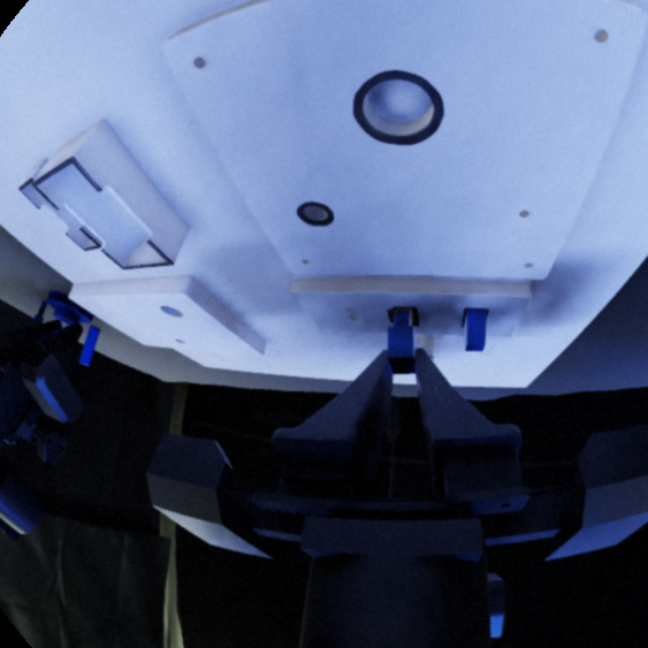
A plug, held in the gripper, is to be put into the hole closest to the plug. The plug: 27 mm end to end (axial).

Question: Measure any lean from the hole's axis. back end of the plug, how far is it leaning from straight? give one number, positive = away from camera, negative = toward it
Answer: -7°
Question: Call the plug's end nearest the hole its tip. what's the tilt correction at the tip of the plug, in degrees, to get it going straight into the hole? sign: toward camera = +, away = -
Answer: +7°
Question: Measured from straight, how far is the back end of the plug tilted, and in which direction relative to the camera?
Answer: 7°, toward the camera
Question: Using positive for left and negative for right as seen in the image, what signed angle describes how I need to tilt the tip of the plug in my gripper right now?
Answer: -4°
